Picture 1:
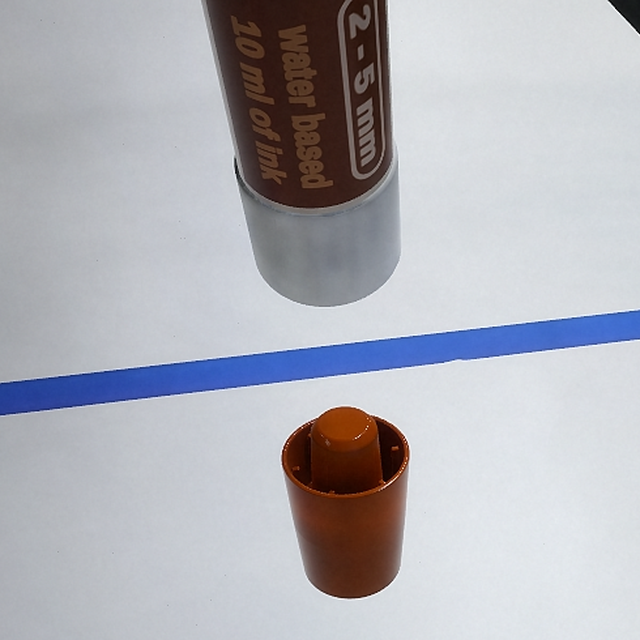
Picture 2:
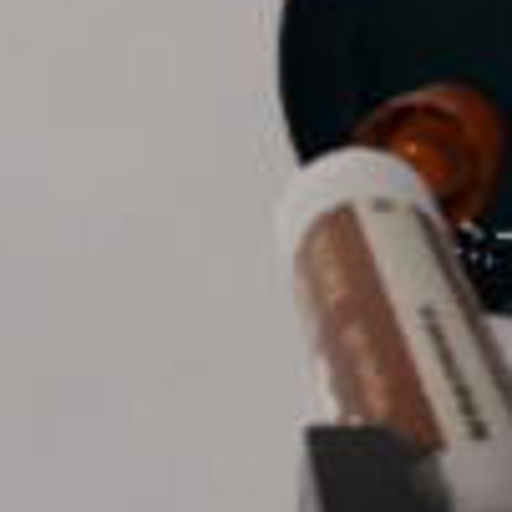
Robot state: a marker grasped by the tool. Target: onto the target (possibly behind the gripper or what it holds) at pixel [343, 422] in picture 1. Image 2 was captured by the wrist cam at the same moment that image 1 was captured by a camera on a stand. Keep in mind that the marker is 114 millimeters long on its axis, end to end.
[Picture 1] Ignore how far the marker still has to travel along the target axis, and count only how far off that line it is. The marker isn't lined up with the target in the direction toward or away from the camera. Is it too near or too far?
Too far
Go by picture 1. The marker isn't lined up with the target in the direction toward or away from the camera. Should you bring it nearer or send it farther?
Nearer
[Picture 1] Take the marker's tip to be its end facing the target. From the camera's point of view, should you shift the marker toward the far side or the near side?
The near side
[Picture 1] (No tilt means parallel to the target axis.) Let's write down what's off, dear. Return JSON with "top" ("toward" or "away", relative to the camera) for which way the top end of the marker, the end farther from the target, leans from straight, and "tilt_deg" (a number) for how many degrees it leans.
{"top": "toward", "tilt_deg": 19}
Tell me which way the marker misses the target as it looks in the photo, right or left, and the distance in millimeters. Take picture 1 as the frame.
Left, 1 millimeter
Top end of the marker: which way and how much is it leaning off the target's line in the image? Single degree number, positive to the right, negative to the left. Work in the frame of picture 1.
-3°
